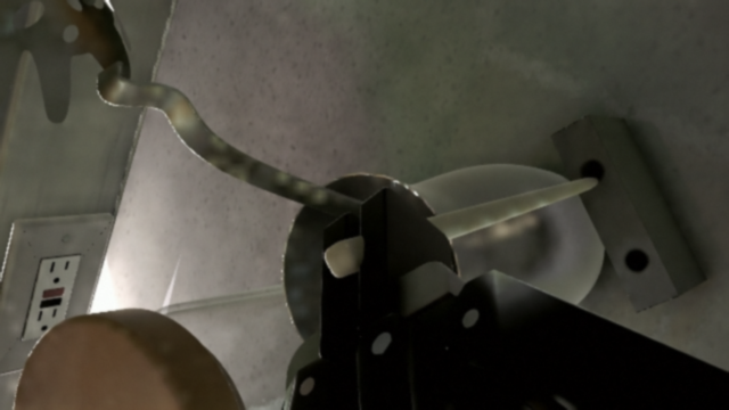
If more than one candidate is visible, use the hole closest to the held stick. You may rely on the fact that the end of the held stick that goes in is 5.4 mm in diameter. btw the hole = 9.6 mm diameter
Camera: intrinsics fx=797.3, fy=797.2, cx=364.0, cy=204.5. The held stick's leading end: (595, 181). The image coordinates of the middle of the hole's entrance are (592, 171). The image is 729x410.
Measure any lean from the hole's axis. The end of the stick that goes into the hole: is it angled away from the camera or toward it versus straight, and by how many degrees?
Away from the camera, 6.7°

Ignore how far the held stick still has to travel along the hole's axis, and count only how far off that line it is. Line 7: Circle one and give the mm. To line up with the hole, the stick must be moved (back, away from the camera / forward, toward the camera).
Back, away from the camera, 1.9 mm

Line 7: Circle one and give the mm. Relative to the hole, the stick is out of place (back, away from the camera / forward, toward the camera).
Forward, toward the camera, 1.9 mm
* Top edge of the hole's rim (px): (591, 160)
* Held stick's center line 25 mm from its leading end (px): (582, 185)
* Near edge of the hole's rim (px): (603, 170)
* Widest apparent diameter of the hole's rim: 22 px
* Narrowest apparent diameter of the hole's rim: 21 px
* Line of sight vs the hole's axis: 19.0 deg
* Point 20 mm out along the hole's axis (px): (576, 172)
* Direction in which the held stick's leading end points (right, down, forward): [0.47, -0.09, 0.88]
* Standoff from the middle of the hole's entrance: 0.0023 m
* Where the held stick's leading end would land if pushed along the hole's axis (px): (597, 181)
